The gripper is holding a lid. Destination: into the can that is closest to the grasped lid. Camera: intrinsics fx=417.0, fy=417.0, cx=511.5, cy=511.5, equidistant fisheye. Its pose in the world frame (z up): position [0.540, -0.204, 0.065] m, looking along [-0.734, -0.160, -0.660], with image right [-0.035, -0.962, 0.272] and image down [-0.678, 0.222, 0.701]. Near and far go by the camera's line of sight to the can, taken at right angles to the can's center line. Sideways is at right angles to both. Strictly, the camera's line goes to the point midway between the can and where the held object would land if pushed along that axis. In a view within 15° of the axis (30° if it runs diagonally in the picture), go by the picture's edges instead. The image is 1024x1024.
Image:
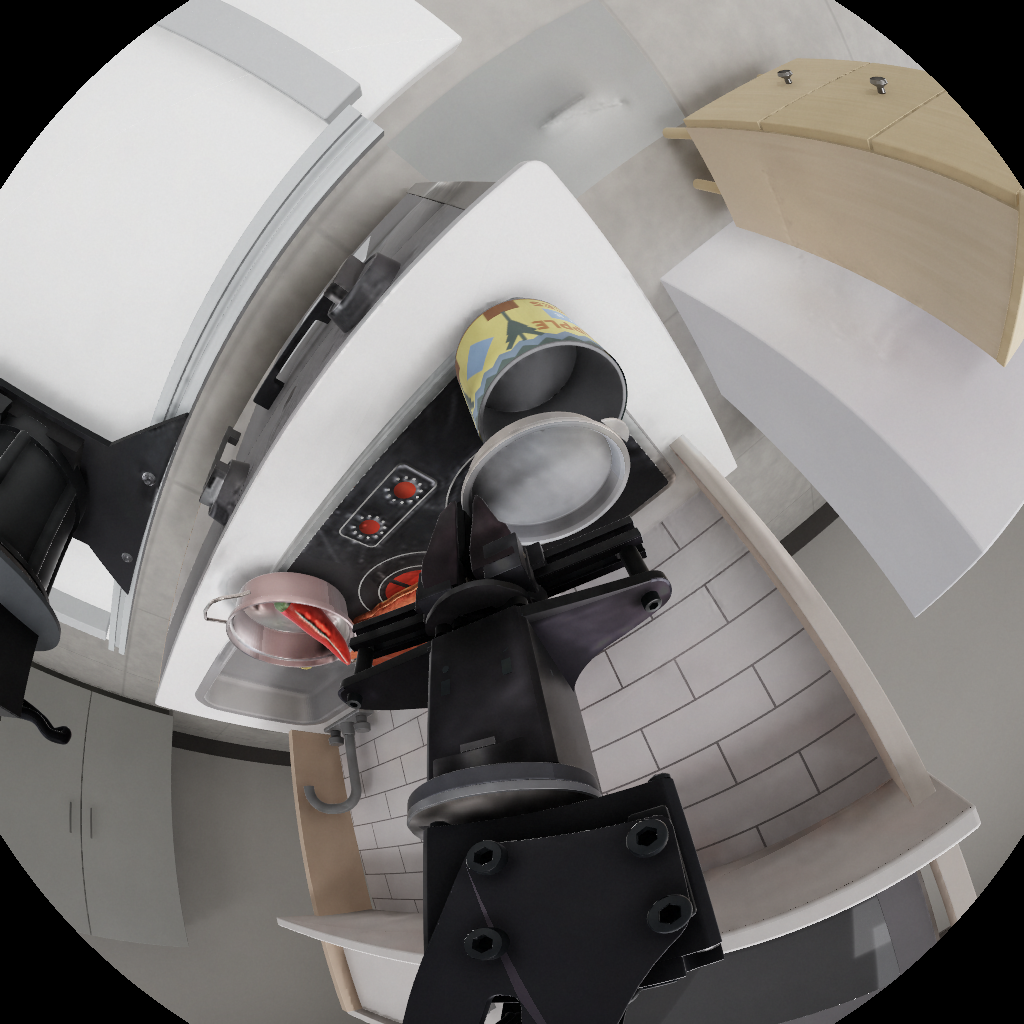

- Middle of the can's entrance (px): (556, 414)
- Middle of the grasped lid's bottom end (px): (542, 473)
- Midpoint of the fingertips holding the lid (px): (478, 520)
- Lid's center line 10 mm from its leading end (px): (549, 492)
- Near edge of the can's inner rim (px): (525, 356)
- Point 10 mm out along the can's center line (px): (565, 428)
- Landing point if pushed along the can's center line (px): (529, 448)
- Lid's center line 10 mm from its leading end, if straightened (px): (551, 490)
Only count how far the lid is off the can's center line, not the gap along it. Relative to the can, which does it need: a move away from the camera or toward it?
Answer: toward
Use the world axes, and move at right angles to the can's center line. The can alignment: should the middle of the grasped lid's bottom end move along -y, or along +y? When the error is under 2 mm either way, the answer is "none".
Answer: -y
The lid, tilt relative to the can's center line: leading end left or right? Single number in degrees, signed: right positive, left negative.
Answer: 3.4
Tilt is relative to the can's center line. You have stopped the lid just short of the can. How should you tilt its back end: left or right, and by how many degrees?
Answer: Right, 3.4°
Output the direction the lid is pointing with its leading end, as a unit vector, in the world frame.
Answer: [0.05, -0.04, -1.00]
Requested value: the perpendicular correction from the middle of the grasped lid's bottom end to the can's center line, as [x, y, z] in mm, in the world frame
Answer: [14.5, -11.3, 0.0]
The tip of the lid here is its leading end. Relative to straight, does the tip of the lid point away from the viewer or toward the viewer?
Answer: toward
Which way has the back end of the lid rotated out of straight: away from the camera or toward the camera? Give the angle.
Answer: Away from the camera, 1.7°
